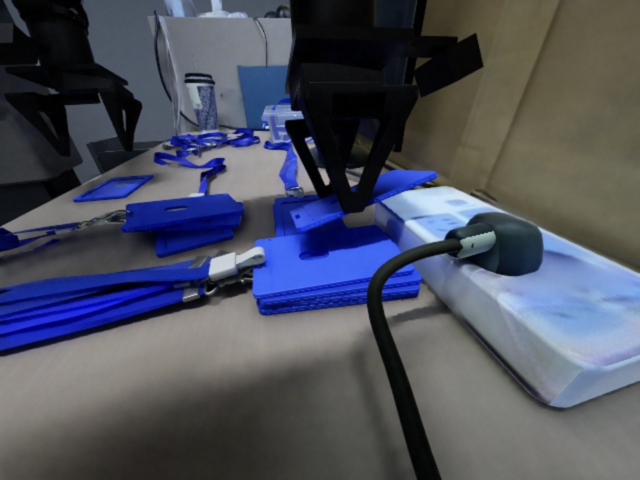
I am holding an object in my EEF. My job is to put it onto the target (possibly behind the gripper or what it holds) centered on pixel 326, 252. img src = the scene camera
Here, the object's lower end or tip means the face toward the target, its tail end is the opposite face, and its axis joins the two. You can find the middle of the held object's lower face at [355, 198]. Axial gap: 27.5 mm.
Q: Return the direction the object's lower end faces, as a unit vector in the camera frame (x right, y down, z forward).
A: [0.34, 0.88, 0.34]
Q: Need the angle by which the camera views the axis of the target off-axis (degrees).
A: 56 deg
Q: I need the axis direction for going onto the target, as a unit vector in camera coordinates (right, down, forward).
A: [0.03, 0.86, 0.51]
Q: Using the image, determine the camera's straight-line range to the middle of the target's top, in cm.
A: 19.0 cm
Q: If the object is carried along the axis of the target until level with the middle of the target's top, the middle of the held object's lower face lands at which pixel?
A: [354, 227]
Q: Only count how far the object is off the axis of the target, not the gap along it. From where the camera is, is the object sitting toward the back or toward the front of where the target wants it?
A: back
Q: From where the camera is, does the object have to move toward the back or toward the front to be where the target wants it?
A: front
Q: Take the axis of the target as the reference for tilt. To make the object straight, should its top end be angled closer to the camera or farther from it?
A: It should be angled closer to the camera.
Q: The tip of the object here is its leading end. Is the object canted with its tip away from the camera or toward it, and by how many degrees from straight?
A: Tip toward the camera, 8°
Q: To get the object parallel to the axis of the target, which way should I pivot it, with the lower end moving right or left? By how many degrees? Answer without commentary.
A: Left, 19 deg
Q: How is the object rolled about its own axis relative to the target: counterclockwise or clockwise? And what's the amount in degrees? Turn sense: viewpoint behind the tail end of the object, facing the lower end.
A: Counterclockwise, 2 deg
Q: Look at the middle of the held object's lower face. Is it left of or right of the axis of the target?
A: Right
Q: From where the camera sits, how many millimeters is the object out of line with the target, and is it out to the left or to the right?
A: 22.2 mm, to the right
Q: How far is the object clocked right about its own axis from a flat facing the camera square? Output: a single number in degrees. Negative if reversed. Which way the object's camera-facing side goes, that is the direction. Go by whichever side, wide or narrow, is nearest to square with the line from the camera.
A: 15
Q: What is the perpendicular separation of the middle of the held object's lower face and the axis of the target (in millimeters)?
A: 46.4 mm
